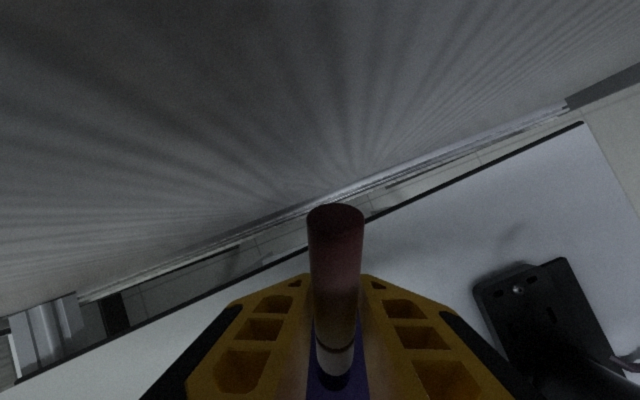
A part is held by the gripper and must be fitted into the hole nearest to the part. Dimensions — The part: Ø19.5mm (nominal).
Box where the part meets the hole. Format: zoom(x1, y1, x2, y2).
zoom(230, 190, 440, 400)
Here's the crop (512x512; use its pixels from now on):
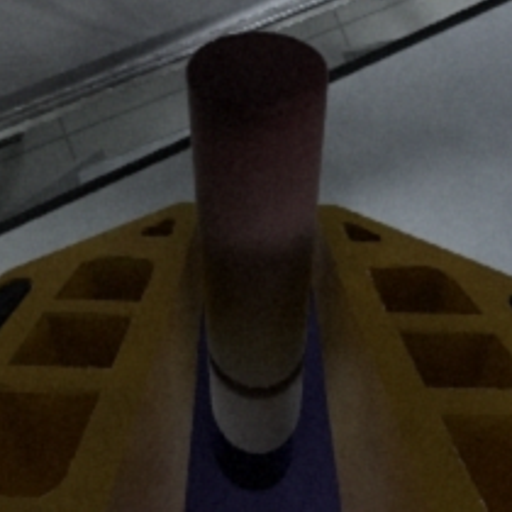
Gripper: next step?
Tilt the part's tail end 4° right and 2° farther from the camera, pivoting on its leading end. Move the part 2.1 mm farther from the camera. Then push it straight in.
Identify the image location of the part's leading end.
[255, 399]
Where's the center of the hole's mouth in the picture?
[252, 435]
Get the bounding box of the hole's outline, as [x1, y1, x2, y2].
[210, 388, 293, 491]
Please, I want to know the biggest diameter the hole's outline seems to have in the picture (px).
103 px
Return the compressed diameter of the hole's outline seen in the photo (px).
82 px
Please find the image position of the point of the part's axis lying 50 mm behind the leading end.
[256, 248]
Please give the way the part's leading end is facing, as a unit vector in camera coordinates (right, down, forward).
[0.03, 0.89, 0.46]
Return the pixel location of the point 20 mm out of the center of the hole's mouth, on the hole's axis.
[259, 390]
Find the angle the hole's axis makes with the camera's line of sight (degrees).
23°
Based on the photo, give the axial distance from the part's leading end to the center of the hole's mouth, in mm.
20.5 mm
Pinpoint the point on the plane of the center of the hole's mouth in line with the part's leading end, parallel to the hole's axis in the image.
[248, 445]
